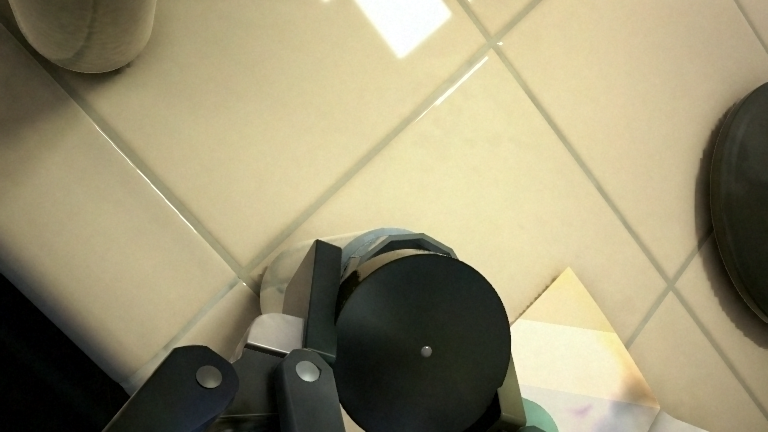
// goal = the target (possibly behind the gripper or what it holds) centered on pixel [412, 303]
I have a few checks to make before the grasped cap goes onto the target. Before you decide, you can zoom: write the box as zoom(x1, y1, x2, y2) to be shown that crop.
zoom(160, 92, 500, 432)
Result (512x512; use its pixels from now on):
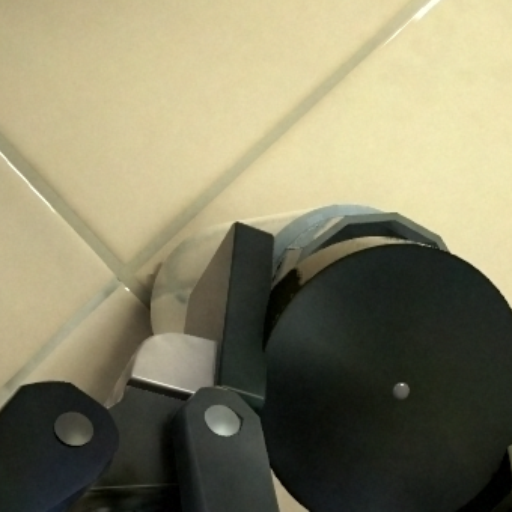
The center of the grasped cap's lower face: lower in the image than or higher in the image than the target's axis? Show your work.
Leading end at (372,372), target at (380,318)
Gap along the axis ≈ 11.5 mm
Pushed straight on, it lands at (342,366)
Its miss has a component of 52.3 px down in the image
Scale that way ≈ 5.81 px/mm
Offset = 52.3 / 5.81 = 9.0 mm
So: lower
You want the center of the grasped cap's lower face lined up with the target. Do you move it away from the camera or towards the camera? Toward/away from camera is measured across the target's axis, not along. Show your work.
Leading end at (372,372), target at (380,318)
Gap along the axis ≈ 11.5 mm
Pushed straight on, it lands at (342,366)
Its miss has a component of 31.7 px towards the camera
Scale that way ≈ 5.16 px/mm
Offset = 31.7 / 5.16 = 6.1 mm
So: away
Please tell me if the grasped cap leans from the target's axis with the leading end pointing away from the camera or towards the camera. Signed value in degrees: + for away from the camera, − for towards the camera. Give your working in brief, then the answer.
Leading end at (372,372)
10 mm back along its center line: (394,387)
If it were straight, that would be at (401,377)
The difference has a component of 5.1 px towards the camera
At about 5.81 px/mm, that's 5.1 / 5.81 = 0.9 mm
Its back end leans asin(0.9 / 10) = 5° that way, so its leading end points away from the camera
So: 5
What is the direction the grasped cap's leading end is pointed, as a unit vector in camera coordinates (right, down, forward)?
[-0.31, -0.05, 0.95]
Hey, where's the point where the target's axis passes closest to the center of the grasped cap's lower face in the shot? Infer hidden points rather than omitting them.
(411,321)
